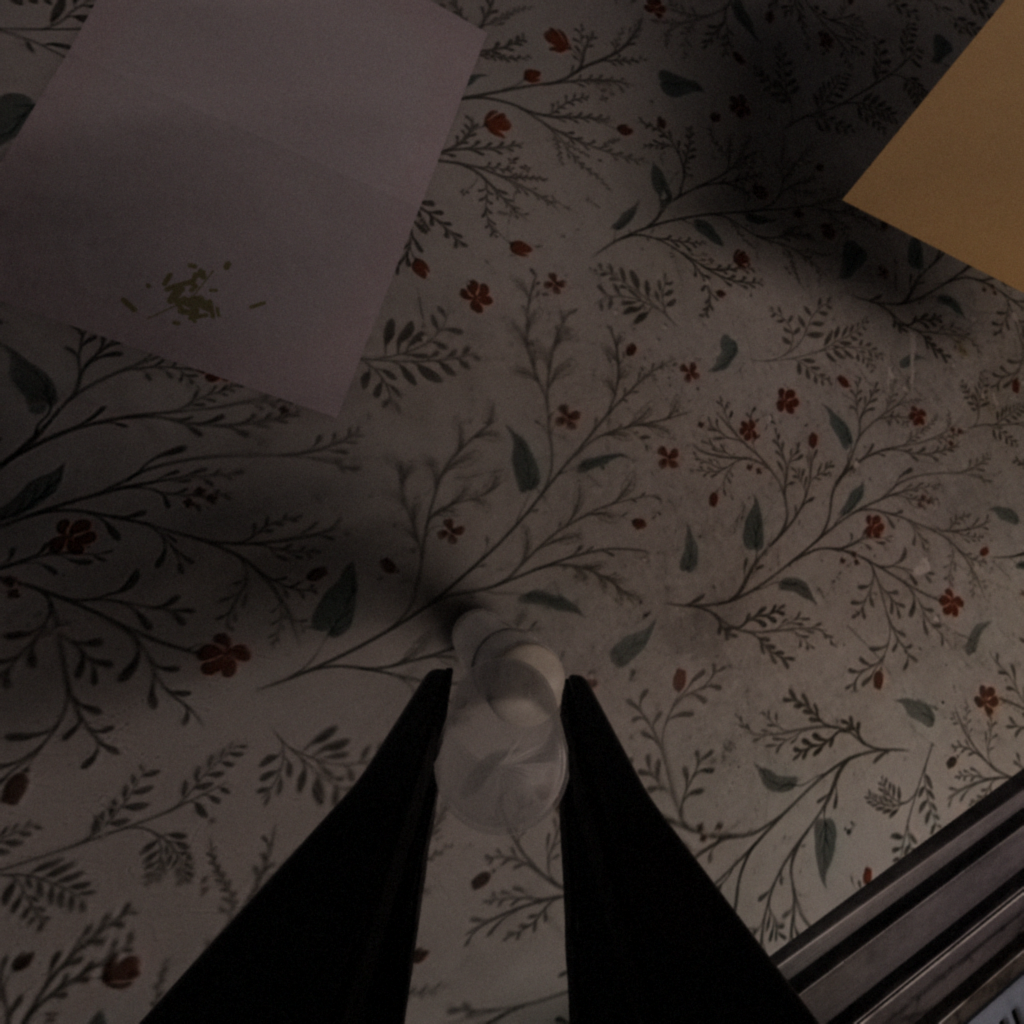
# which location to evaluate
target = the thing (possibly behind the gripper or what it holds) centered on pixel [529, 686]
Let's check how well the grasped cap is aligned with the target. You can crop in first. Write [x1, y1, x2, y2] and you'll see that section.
[390, 580, 620, 810]
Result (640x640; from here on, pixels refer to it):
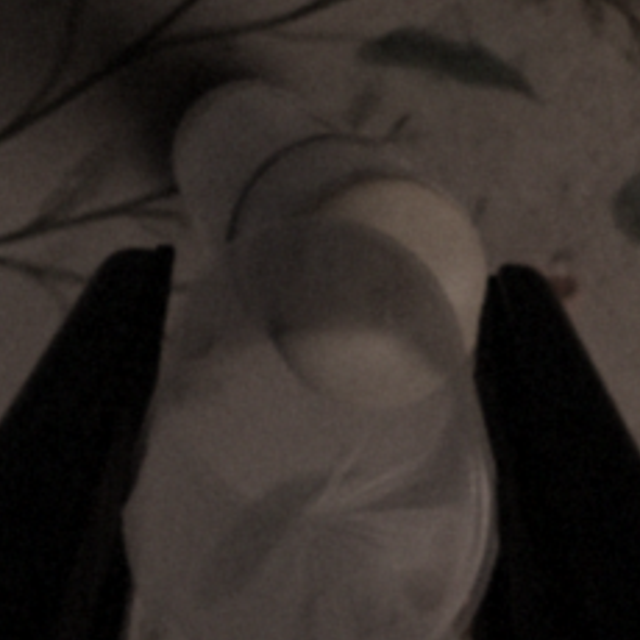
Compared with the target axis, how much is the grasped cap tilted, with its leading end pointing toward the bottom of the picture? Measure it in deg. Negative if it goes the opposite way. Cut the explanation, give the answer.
-4
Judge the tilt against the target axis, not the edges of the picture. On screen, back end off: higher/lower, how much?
Lower, 4°
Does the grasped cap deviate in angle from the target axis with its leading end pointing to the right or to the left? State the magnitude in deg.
13° right
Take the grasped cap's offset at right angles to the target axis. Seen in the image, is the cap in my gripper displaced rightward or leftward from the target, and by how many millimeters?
Leftward, 10.1 mm
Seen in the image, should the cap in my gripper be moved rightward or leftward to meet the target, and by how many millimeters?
Rightward, 10.1 mm
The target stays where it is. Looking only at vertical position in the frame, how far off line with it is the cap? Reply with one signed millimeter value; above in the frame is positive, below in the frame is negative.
-2.0 mm
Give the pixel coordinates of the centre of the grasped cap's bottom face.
[315, 368]
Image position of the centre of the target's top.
[388, 297]
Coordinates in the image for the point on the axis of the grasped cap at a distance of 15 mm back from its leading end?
[313, 449]
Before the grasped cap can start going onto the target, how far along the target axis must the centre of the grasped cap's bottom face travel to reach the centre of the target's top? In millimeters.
12.5 mm
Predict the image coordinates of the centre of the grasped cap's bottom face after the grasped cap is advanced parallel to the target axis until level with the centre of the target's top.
[287, 326]
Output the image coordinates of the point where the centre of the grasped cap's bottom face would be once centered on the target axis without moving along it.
[426, 335]
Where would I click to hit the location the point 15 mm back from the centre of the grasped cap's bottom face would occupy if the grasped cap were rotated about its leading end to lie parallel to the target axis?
[357, 433]
